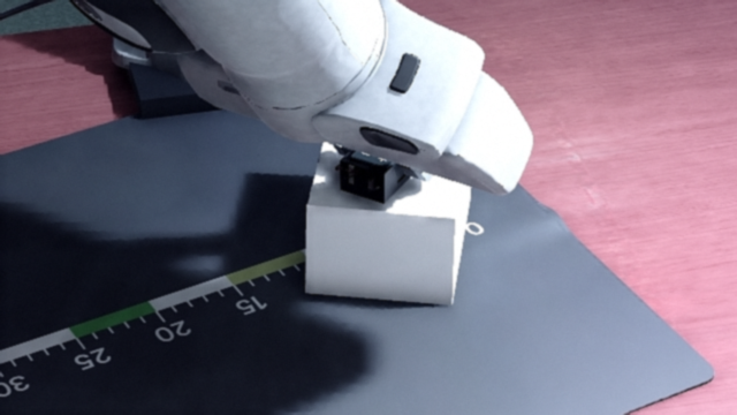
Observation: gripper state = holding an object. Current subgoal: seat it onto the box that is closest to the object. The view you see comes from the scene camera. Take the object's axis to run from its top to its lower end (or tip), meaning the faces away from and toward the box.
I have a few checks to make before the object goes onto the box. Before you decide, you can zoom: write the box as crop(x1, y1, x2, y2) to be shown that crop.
crop(220, 0, 580, 360)
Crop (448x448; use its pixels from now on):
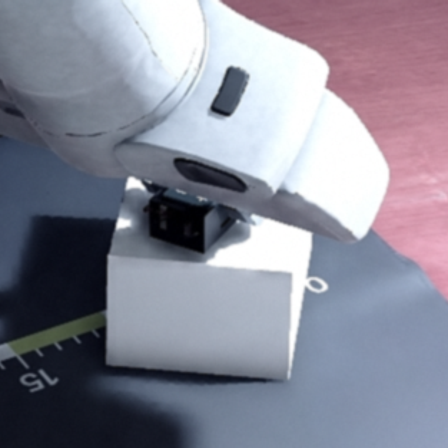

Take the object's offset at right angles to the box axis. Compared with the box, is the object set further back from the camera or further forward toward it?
Further forward

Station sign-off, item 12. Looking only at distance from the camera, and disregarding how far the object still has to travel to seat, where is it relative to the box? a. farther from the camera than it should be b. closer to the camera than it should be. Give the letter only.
b

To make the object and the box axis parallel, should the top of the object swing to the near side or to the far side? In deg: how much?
1 degree to the near side

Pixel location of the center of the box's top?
(214, 196)

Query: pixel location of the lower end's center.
(206, 216)

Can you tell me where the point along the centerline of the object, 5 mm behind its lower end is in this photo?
(206, 207)

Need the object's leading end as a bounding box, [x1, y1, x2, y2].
[149, 178, 262, 254]

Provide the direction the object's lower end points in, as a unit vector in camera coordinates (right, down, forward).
[0.00, 0.82, 0.57]

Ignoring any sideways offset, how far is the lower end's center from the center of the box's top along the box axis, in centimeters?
0.19 cm

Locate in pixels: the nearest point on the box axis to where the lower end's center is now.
(214, 193)

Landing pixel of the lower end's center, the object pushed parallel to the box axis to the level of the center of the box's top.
(206, 219)

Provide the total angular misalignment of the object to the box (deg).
1
